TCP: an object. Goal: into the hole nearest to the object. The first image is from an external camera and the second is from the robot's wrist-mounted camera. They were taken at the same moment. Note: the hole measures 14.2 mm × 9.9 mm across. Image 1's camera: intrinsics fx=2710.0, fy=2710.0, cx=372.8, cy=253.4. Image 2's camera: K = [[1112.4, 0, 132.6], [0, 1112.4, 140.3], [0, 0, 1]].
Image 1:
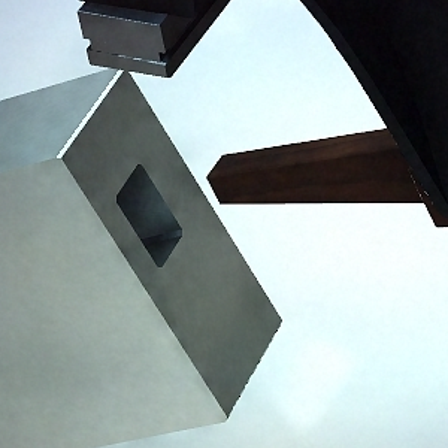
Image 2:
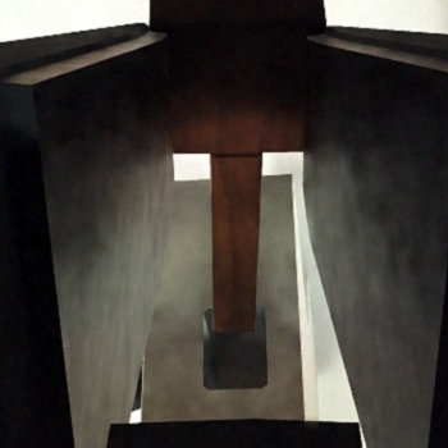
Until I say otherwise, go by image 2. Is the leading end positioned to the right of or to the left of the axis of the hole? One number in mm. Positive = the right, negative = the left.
0.8
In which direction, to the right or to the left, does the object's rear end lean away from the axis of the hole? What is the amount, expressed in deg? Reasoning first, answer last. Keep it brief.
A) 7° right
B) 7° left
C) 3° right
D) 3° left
Leading end at [233, 317]
50 mm back along its center line: [235, 59]
If it were straight, that would be at [188, 94]
The difference has a component of 54.1 px to the right
At about 9.16 px/mm, that's 54.1 / 9.16 = 5.9 mm
Its rear end leans asin(5.9 / 50) = 7° that way, so its leading end points to the left
Answer: A
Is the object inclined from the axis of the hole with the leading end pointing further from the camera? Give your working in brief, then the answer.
If it were straight, the object would be seen about 29° from end-on
It's seen about 34° from end-on
Its rear end leans 34 - 29 = 5° further from the camera, so its leading end points nearer to the camera
Answer: no
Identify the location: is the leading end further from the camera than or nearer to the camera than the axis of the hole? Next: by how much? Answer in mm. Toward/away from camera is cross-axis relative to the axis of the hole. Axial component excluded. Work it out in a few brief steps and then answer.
Image 2: leading end at [233, 317], hole at [234, 347]
Image 1: leading end at [219, 179], hole at [149, 216]
Let g be the gap along the axis, d the offset away from image 2's camera, and s the offset to the right in image 2
s ≈ 0.8 mm
In image 2 it looks 4.1 mm out along the axis: 0.46 g + 0.89 d = 4.1
In image 1 it looks 11.5 mm out along the axis: 0.8 g + 0.37 d - 0.47 s = 11.5
Solving: g = 16.7 mm, d = -4.0 mm
Answer: nearer, 4.0 mm
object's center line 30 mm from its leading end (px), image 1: [385, 166]
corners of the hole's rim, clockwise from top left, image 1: [139, 161], [184, 232], [159, 270], [114, 198]
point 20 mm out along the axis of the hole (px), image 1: [253, 189]
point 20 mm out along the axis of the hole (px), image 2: [221, 282]
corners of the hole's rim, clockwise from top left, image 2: [203, 308], [265, 306], [267, 388], [203, 390]
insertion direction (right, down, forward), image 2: [0.17, 0.61, 0.78]
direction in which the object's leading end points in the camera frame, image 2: [0.06, 0.69, 0.72]
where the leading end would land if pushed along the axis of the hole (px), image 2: [244, 369]
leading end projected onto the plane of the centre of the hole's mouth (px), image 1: [133, 201]
